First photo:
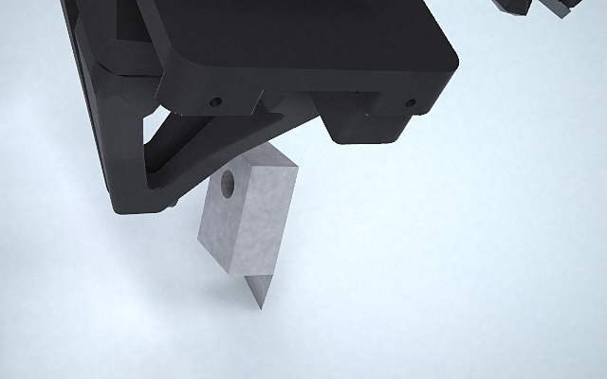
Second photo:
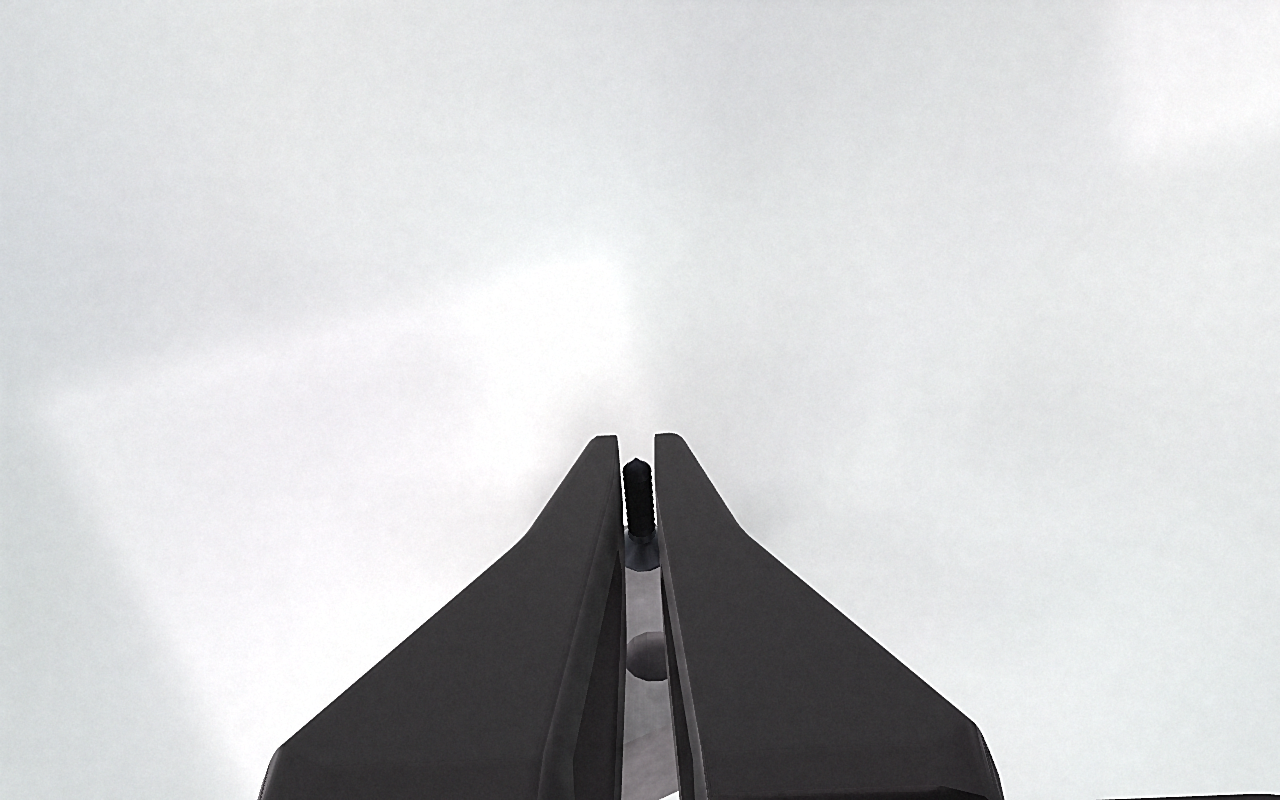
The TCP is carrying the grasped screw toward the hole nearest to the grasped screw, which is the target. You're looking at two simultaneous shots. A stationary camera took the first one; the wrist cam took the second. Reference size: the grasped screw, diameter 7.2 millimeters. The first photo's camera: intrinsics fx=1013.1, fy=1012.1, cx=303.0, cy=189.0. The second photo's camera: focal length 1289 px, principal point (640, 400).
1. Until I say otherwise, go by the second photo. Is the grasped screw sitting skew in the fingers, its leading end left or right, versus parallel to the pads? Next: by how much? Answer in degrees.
0 degrees
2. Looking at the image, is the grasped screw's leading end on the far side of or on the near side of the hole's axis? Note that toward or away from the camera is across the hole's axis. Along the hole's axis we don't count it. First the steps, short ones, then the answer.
The second photo: leading end at (643, 549), hole at (654, 655)
The first photo: leading end at (172, 195), hole at (227, 184)
Let g be the gap along the axis, d the offset away from the second photo's camera, and s the offset to the right in the second photo
s ≈ -0.8 mm
In the second photo it looks 13.7 mm out along the axis: 0.63 g + 0.78 d = 13.7
In the first photo it looks 16.0 mm out along the axis: 0.89 g + 0.35 d + 0.31 s = 16.0
Solving: g = 16.6 mm, d = 4.1 mm
Final answer: Far side
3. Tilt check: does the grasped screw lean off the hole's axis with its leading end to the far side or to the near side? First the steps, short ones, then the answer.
If it were straight, the grasped screw would be seen about 44° from end-on
It's seen about 35° from end-on
Its back end leans 44 - 35 = 9° to the near side, so its leading end points to the far side
Final answer: Far side
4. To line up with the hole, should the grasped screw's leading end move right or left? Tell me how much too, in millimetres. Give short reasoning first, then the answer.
Leading end at (643, 549), hole at (654, 655)
Gap along the axis ≈ 16.7 mm
Pushed straight in, it lands at (647, 632)
Its miss has a component of 6.0 px left
Scale that way ≈ 7.28 px/mm
Offset = 6.0 / 7.28 = 0.8 mm
Final answer: 0.8 mm right
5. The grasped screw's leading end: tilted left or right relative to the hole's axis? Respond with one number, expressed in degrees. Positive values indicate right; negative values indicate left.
1
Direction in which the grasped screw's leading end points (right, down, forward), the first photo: [0.77, 0.09, 0.63]
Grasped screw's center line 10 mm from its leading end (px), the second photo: (639, 502)
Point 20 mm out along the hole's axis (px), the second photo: (650, 554)
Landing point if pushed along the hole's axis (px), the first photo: (223, 195)
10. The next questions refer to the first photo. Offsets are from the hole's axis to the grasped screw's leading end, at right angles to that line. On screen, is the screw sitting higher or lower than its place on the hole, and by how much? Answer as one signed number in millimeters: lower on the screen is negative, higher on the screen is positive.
-3.4 mm
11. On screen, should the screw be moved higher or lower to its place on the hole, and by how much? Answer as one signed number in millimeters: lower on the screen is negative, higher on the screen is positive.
+3.4 mm
